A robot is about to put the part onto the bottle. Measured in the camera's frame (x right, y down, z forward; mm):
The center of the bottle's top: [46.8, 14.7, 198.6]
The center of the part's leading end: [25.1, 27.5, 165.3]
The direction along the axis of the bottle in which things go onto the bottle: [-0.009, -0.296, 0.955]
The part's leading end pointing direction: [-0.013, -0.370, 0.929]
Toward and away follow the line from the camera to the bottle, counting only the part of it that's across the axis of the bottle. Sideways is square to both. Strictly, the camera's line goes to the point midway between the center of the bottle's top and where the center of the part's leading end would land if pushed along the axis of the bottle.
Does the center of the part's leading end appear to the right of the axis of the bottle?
No
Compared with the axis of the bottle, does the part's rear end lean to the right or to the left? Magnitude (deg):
1.8° left
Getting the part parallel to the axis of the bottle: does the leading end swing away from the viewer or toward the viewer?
Away
